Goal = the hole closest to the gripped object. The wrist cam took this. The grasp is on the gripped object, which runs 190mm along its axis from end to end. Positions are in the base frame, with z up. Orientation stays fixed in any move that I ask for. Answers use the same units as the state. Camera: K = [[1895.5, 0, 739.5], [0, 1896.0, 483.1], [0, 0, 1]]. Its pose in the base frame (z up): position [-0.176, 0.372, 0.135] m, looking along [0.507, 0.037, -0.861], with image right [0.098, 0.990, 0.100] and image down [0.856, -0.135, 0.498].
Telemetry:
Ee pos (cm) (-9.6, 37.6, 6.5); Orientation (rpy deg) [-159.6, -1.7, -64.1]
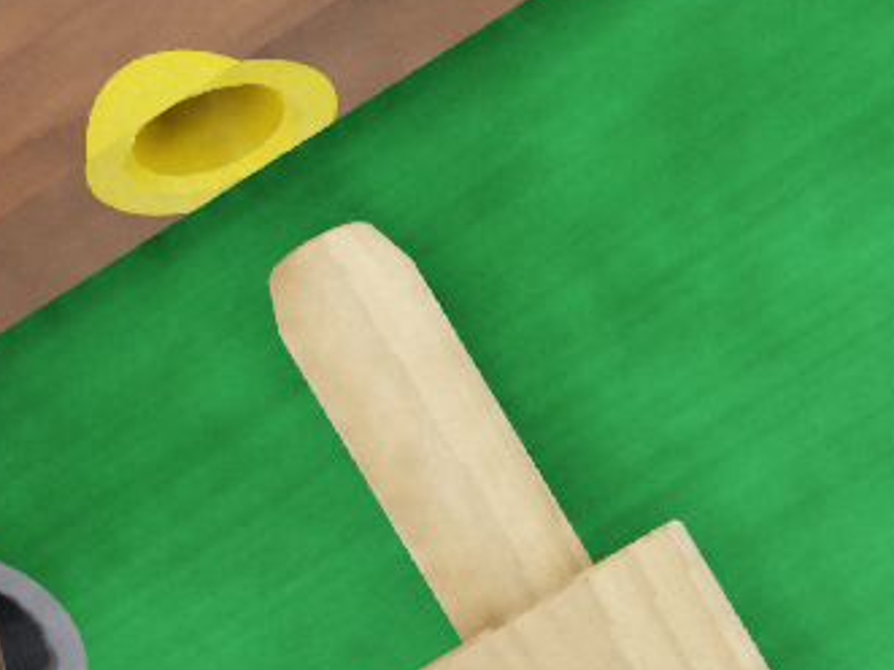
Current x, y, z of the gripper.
(-9.6, 37.6, 6.5)
